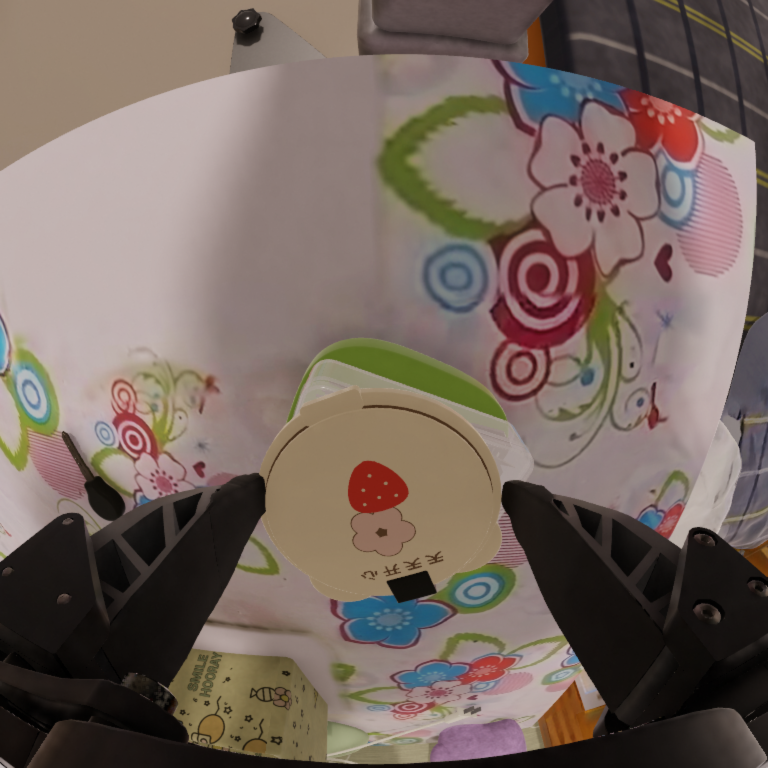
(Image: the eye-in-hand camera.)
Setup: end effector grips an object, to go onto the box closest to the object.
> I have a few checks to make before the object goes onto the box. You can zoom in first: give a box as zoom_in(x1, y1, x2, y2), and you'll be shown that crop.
zoom_in(210, 230, 660, 680)
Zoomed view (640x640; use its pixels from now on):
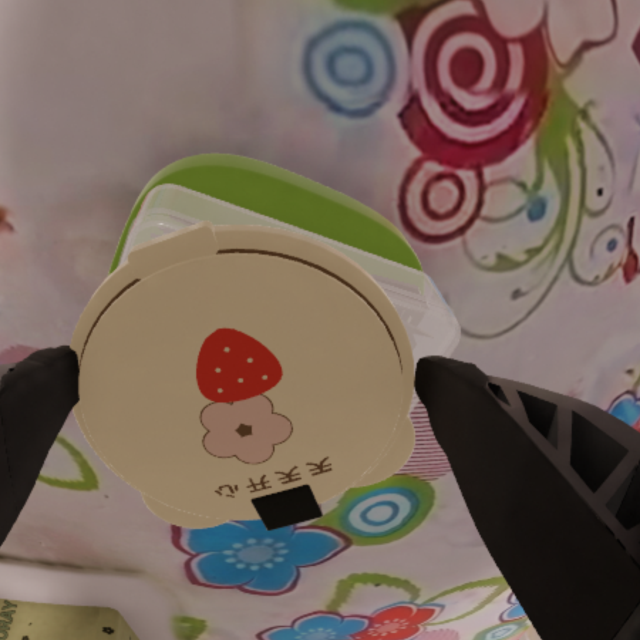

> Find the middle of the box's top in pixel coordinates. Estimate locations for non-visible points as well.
(274, 365)

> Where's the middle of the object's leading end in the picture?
(246, 398)

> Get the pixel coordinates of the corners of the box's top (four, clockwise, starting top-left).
(136, 208), (474, 324), (369, 468), (79, 392)

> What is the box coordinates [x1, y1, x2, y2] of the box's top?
[79, 208, 474, 468]

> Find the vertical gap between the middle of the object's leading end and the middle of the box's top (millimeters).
12.3

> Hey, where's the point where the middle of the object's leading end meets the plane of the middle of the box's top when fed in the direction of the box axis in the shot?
(245, 366)

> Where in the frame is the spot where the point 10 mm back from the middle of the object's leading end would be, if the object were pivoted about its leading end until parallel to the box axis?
(247, 428)

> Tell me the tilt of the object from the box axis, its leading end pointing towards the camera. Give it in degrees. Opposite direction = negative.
-7
